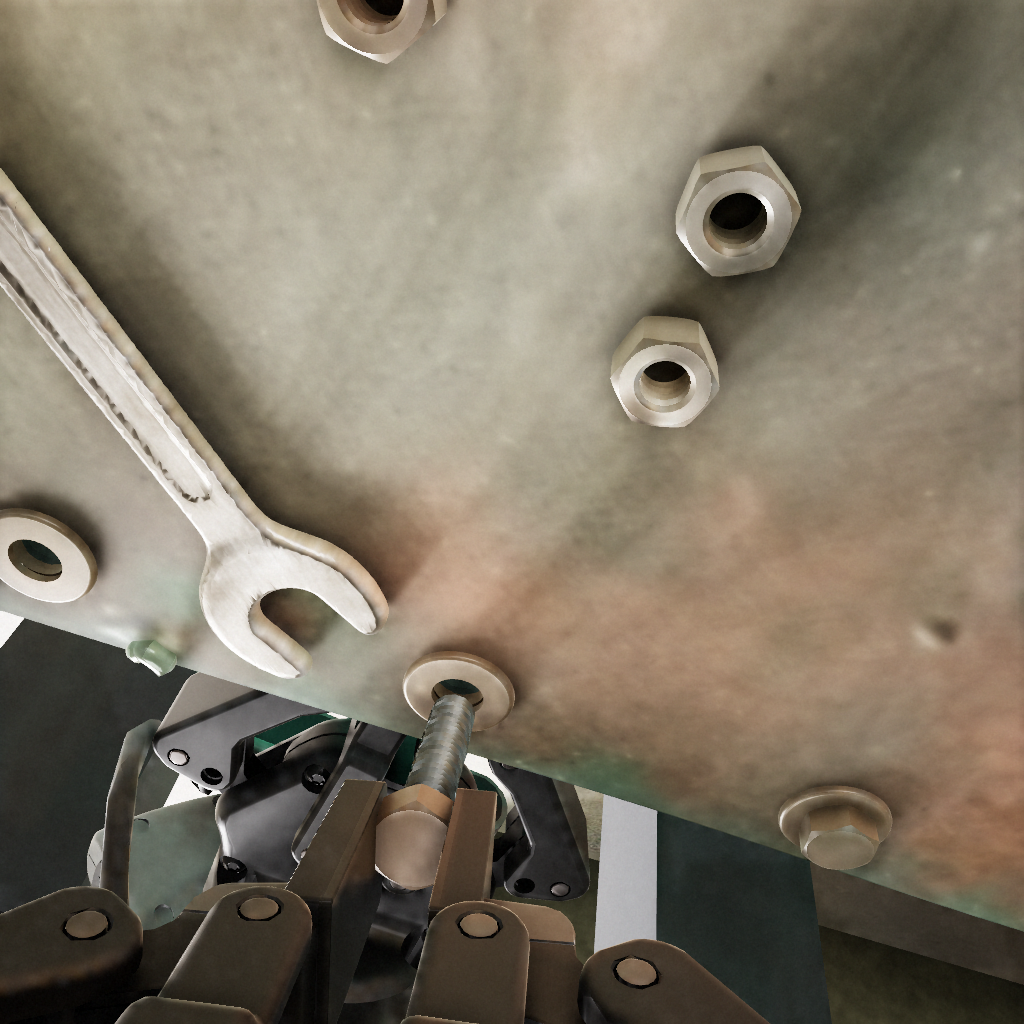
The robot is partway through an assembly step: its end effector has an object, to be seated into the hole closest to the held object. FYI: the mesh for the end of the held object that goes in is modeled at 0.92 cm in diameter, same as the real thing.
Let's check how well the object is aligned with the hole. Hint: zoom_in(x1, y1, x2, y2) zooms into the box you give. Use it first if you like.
zoom_in(260, 610, 580, 930)
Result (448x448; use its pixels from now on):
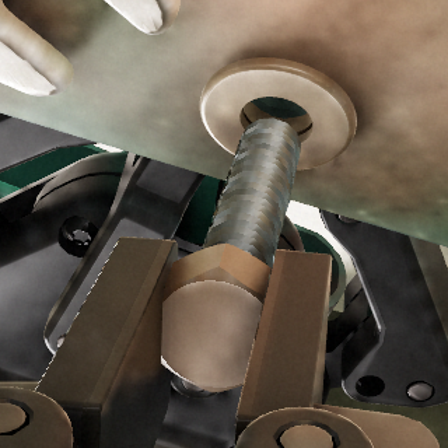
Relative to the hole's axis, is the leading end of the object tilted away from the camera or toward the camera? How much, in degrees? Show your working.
If it were straight, the object would be seen about 50° from end-on
It's seen about 28° from end-on
Its back end leans 50 - 28 = 22° toward the camera, so its leading end points away from the camera
So: away, 22 degrees
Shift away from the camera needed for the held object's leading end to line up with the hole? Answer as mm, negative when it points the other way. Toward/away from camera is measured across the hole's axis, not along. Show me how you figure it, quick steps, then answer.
Leading end at (271, 144), hole at (276, 121)
Gap along the axis ≈ 5.1 mm
Pushed straight in, it lands at (277, 118)
Its miss has a component of 3.0 px toward the camera
Scale that way ≈ 4.44 px/mm
Offset = 3.0 / 4.44 = 0.7 mm
So: 0.7
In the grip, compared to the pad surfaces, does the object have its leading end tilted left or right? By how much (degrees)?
right, 1 degree
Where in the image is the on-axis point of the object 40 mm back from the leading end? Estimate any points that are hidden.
(224, 301)
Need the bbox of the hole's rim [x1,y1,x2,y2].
[240, 95, 313, 146]
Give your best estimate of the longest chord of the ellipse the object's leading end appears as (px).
62 px
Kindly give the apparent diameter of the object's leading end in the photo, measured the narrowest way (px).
55 px
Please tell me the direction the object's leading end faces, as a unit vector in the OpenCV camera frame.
[0.08, -0.26, 0.96]
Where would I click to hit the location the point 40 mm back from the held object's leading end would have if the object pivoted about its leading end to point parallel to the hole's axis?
(212, 393)
